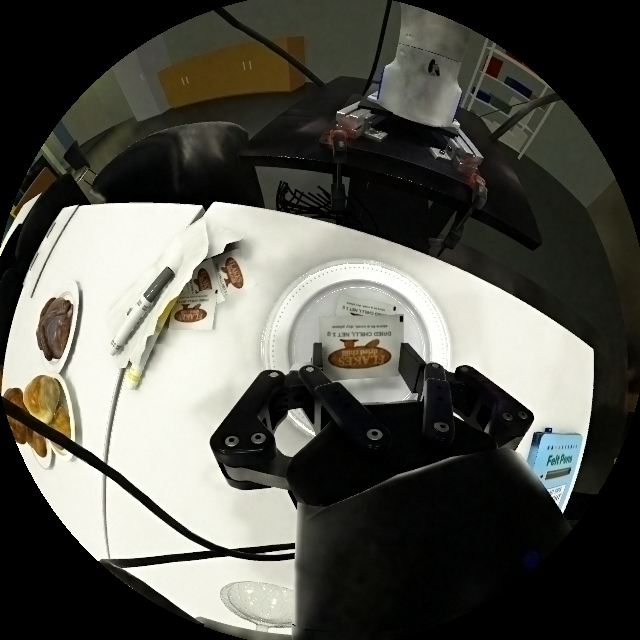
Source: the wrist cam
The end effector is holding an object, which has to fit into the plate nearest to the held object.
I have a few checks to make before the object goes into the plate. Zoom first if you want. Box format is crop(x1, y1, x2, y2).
crop(210, 160, 530, 480)
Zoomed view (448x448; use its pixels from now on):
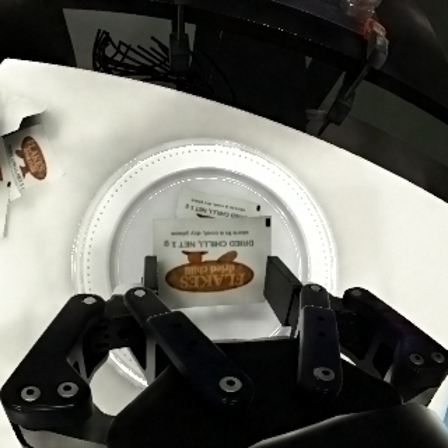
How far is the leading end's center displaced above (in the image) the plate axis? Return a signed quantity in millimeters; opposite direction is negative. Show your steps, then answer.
Leading end at (212,262), plate at (216,262)
Gap along the axis ≈ 40.1 mm
Pushed straight in, it lands at (201,273)
Its miss has a component of 11.5 px down in the image
Scale that way ≈ 1.52 px/mm
Offset = 11.5 / 1.52 = 7.6 mm
So: -7.6
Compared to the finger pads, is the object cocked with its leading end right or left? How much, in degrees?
Can't tell exactly from this view: somewhere between 17 degrees left and 27 degrees right. A closer look or another angle would help.
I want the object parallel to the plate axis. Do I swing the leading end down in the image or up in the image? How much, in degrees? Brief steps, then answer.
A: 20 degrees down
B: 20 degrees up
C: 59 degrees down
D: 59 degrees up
Leading end at (212,262)
10 mm back along its center line: (216,266)
If it were straight, that would be at (216,259)
The difference has a component of 6.9 px down in the image
At about 2.0 px/mm, that's 6.9 / 2.0 = 3.4 mm
Its rear end leans asin(3.4 / 10) = 20° that way, so its leading end points up in the image
So: A
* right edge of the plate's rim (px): (331,258)
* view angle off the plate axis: 15 degrees
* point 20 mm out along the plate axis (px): (222,256)
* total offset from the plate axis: 12.6 mm
